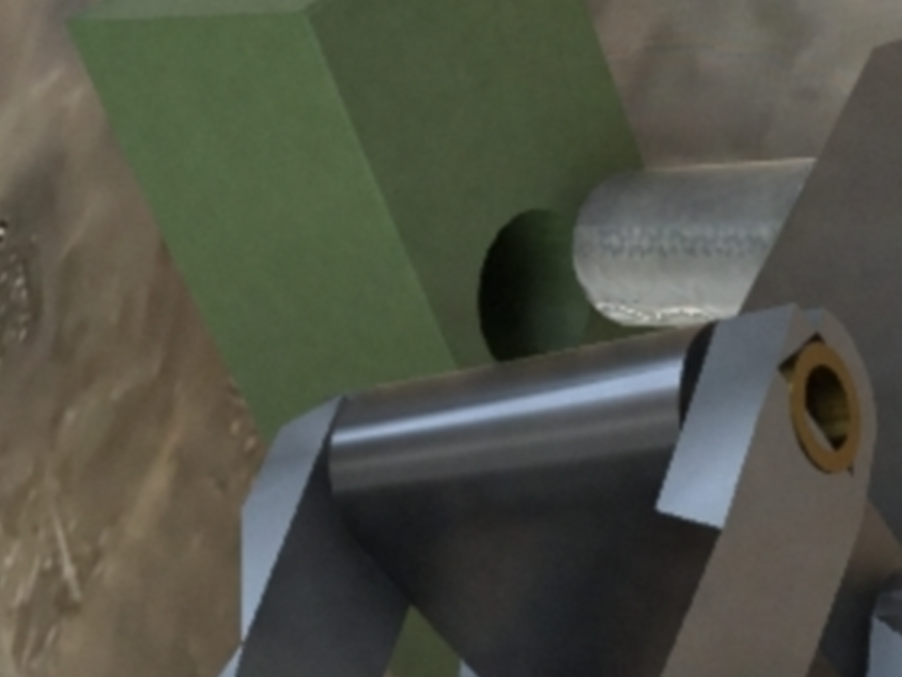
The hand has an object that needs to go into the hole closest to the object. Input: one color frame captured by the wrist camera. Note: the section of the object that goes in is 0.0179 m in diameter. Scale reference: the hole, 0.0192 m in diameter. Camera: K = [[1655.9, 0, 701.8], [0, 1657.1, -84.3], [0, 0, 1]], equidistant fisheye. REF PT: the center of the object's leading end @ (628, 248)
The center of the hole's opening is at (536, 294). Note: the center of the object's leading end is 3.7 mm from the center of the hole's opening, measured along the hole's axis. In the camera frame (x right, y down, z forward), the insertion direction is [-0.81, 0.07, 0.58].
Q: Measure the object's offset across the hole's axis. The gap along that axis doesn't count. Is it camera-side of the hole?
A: No.
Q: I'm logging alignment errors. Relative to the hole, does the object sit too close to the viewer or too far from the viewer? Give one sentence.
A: It sits too far from the viewer.
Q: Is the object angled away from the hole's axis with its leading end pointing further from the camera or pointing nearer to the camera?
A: further
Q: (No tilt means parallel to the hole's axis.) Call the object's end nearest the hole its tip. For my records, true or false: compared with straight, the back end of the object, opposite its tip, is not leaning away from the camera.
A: True
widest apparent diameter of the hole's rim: 171 px
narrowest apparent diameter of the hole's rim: 113 px
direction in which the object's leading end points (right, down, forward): [-0.71, 0.15, 0.69]
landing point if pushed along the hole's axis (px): (603, 246)
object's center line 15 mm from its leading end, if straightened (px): (735, 254)
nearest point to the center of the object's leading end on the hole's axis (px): (562, 297)
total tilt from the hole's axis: 10 deg
